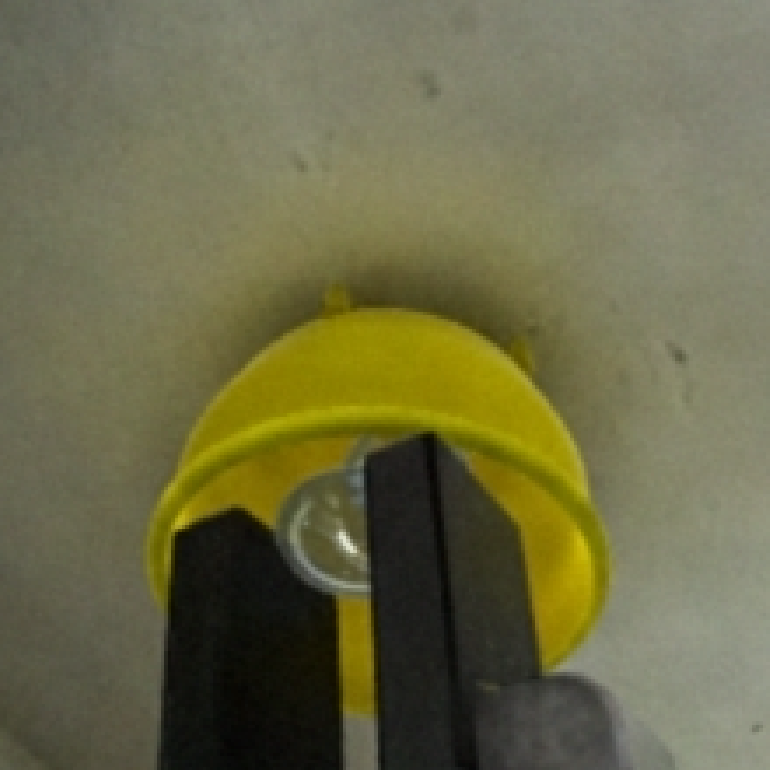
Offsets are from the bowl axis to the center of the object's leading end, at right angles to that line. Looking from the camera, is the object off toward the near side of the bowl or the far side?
Near side
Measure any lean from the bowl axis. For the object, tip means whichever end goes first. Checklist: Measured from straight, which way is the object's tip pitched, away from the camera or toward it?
The tip is pitched 7° toward the camera.
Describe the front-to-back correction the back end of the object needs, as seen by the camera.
Leaning toward the camera
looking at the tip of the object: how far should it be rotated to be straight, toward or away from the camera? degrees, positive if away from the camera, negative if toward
+7°
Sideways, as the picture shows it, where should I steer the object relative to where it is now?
Further right
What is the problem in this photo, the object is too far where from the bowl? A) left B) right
A
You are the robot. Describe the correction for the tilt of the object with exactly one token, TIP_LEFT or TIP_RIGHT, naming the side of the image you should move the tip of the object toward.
TIP_RIGHT
